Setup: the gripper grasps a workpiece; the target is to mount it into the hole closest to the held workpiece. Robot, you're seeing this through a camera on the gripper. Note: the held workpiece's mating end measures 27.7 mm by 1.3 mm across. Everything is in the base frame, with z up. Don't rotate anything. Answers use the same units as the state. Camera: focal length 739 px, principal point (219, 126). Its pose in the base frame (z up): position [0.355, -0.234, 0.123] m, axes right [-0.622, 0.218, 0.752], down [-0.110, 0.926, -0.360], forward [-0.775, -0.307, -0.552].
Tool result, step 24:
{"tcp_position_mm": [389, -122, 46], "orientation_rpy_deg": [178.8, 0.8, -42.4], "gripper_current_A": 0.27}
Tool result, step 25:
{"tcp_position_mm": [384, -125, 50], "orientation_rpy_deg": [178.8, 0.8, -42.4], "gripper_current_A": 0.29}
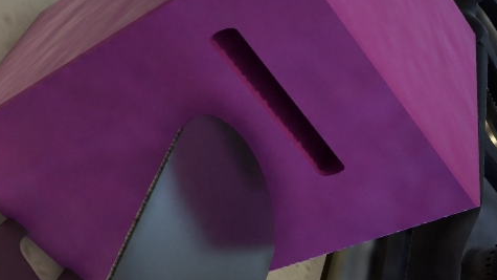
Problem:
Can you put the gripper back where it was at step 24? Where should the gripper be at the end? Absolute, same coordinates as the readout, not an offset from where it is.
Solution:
[389, -122, 46]

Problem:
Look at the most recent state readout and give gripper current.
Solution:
0.29 A

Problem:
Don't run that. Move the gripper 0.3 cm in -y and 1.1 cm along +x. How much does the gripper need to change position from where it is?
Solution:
[11, -3, 0]

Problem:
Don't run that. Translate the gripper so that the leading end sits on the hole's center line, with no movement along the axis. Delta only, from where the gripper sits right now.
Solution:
[1, -1, 7]
